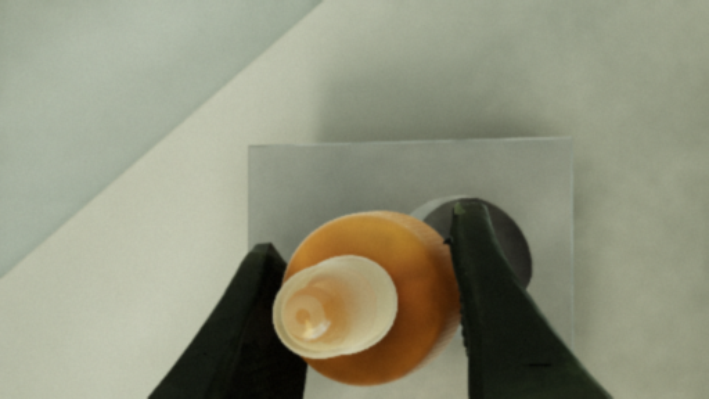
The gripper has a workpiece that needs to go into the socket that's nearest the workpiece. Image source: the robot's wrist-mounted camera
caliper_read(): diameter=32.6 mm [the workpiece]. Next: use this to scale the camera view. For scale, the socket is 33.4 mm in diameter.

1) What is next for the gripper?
Swing the workpiece's back end 5.0° down in the image, pivoting on its leading end. Shift the workpiece 12 mm right and 3 mm up in the image. Then push it straight in.
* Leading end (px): (382, 293)
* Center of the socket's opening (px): (458, 267)
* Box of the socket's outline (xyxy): [387, 195, 532, 339]
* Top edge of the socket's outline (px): (457, 195)
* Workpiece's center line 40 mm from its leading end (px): (318, 300)
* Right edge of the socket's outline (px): (532, 269)
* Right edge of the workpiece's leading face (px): (465, 295)
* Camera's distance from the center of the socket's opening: 16.6 cm
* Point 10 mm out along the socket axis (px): (452, 271)
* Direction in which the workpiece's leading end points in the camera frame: [0.27, 0.10, 0.96]
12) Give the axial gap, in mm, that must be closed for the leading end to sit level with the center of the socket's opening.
Unclear from nearly end-on: probably 18 to 35 mm. A side view would settle it.
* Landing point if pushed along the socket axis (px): (407, 280)
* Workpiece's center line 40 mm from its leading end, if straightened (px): (321, 325)
